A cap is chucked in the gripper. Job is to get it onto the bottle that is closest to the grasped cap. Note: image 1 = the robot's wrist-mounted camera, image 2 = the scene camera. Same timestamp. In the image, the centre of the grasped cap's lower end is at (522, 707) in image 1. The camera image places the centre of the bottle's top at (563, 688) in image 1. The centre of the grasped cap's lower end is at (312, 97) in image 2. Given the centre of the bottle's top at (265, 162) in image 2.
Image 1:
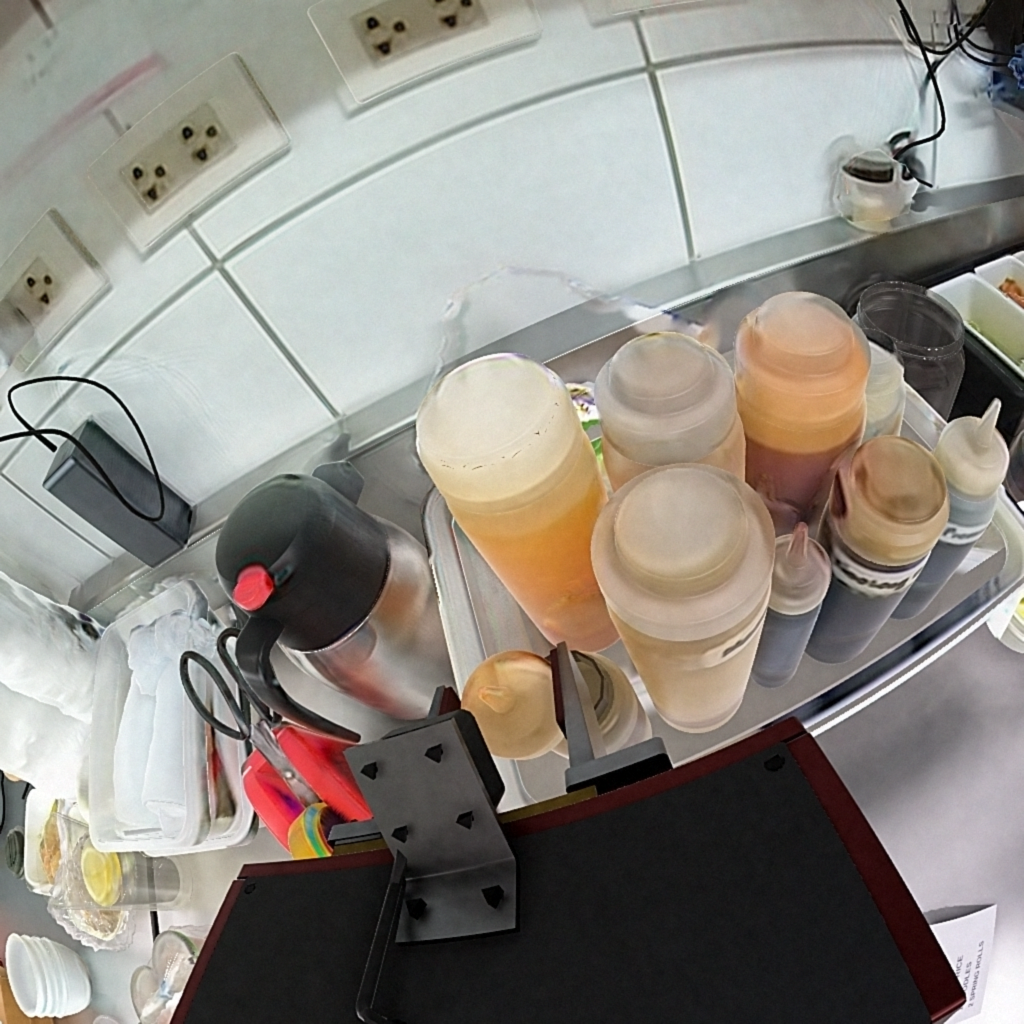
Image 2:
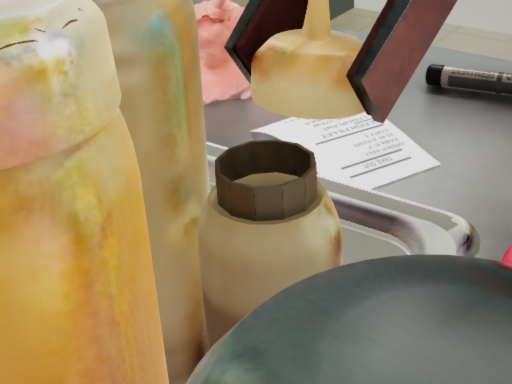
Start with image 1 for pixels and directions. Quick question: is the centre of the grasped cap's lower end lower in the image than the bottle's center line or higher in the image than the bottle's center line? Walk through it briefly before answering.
Leading end at (522, 707), bottle at (563, 688)
Gap along the axis ≈ 24.1 mm
Pushed straight on, it lands at (540, 719)
Its miss has a component of 29.0 px down in the image
Scale that way ≈ 2.16 px/mm
Offset = 29.0 / 2.16 = 13.4 mm
Final answer: Lower
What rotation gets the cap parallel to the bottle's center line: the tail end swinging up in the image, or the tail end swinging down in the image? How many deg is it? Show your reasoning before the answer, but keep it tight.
Leading end at (522, 707)
30 mm back along its center line: (494, 696)
If it were straight, that would be at (494, 688)
The difference has a component of 8.4 px down in the image
At about 2.74 px/mm, that's 8.4 / 2.74 = 3.1 mm
Its tail end leans asin(3.1 / 30) = 6° that way, so its leading end points up in the image
Final answer: 6 degrees up
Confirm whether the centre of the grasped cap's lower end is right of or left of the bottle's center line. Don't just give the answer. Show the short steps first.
Leading end at (522, 707), bottle at (563, 688)
Gap along the axis ≈ 24.1 mm
Pushed straight on, it lands at (540, 719)
Its miss has a component of 24.3 px left
Scale that way ≈ 2.21 px/mm
Offset = 24.3 / 2.21 = 11.0 mm
Final answer: Left
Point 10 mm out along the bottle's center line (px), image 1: (557, 682)
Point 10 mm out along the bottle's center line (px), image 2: (263, 137)
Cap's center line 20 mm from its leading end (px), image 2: (316, 40)
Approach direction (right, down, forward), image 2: [0.05, 0.86, 0.50]
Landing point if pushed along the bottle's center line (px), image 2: (314, 160)
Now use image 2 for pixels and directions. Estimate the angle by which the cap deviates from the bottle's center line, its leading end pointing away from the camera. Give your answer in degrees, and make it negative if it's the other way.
-4
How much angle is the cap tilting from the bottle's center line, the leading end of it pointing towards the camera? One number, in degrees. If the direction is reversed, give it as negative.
4
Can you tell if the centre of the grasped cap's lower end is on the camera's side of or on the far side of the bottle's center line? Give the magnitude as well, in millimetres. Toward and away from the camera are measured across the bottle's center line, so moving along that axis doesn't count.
0.2 mm to the camera's side
